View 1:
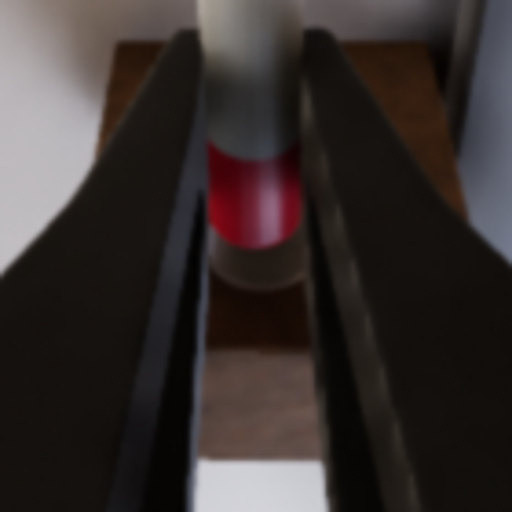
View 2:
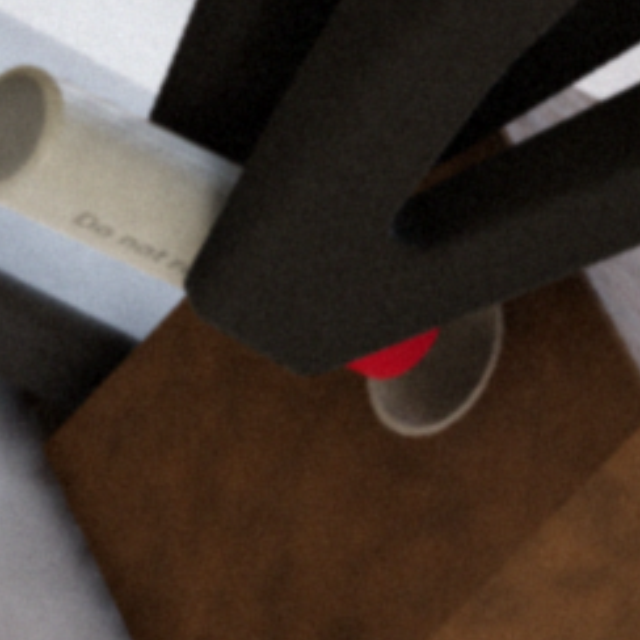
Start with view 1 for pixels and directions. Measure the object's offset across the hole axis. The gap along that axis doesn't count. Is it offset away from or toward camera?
Toward
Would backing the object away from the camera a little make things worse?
No
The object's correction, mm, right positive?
0.7 mm
